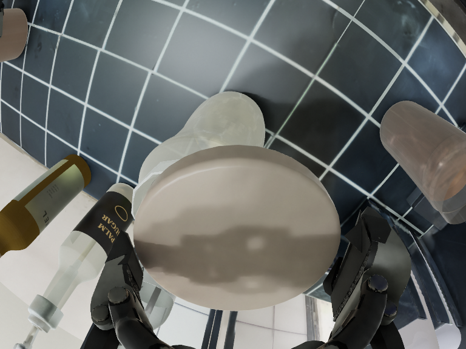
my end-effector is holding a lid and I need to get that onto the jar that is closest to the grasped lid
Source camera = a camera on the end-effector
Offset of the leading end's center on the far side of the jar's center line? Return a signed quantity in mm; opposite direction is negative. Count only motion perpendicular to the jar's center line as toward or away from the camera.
-15.0
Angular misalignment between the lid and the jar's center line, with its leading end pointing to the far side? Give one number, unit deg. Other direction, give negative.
5
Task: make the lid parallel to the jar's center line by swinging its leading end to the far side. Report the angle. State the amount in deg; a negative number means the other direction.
-5
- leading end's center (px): (236, 236)
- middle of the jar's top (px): (186, 223)
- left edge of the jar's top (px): (130, 204)
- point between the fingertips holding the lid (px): (237, 230)
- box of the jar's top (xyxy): [131, 170, 248, 262]
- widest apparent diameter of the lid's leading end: 188 px
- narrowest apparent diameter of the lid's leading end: 146 px
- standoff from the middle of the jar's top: 12.3 mm
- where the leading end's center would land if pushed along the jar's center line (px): (239, 221)
